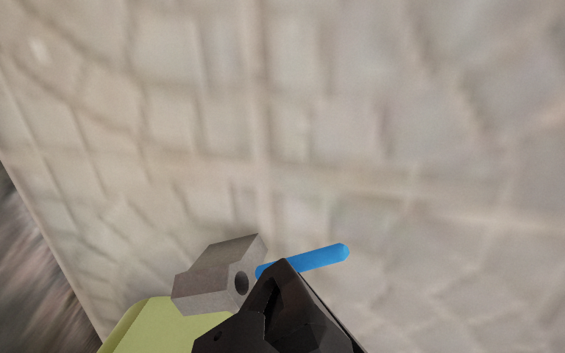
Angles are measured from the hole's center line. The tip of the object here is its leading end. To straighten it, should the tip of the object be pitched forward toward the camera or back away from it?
The tip should be pitched forward toward the camera.
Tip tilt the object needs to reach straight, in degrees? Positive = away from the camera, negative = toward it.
-9°
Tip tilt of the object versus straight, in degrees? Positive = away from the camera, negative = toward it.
+9°
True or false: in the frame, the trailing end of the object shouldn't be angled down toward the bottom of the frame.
False
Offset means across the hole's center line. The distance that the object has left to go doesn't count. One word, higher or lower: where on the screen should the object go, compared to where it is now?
lower
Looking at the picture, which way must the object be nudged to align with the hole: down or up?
Down
